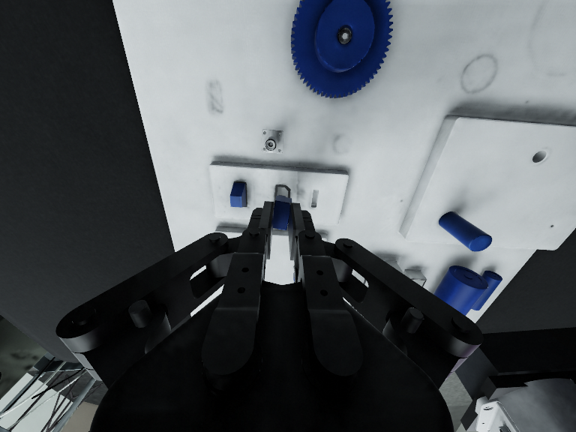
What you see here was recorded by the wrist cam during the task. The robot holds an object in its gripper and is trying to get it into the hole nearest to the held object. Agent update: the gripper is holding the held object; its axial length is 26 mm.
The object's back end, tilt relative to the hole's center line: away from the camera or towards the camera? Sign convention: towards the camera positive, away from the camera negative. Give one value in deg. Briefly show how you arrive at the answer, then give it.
If it were straight, the object would be seen about 26° from end-on
It's seen about 17° from end-on
Its back end leans 26 - 17 = 9° towards the camera, so its leading end points away from the camera
So: 9
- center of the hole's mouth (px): (282, 197)
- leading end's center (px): (281, 205)
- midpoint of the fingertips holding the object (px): (281, 218)
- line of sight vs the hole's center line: 23°
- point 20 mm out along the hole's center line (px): (281, 207)
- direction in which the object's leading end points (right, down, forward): [0.00, -0.33, 0.94]
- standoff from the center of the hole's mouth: 12.8 mm
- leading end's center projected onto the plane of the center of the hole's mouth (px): (282, 199)
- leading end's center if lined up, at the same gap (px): (281, 203)
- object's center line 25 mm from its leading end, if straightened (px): (280, 220)
